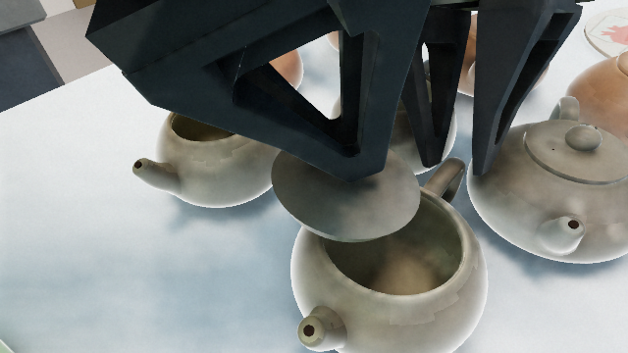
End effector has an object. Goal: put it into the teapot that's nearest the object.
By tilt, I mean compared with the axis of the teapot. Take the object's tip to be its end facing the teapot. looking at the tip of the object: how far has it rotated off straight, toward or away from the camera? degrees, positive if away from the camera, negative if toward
-3°
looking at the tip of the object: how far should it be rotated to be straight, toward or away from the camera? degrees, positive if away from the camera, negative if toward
+3°
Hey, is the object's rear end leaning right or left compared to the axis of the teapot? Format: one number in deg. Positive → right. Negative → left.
10
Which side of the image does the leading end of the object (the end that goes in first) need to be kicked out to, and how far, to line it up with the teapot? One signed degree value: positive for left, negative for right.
-10°
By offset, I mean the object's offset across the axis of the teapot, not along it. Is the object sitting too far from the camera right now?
Yes
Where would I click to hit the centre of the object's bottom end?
(342, 192)
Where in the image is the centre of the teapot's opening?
(390, 231)
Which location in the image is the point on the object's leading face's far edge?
(348, 153)
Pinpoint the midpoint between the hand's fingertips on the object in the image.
(357, 162)
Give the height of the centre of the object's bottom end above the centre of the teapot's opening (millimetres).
6.9 mm
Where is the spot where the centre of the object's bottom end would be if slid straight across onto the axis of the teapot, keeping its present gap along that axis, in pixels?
(392, 220)
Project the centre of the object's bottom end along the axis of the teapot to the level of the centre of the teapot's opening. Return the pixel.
(342, 203)
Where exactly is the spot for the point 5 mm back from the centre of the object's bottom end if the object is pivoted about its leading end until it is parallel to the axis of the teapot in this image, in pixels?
(342, 183)
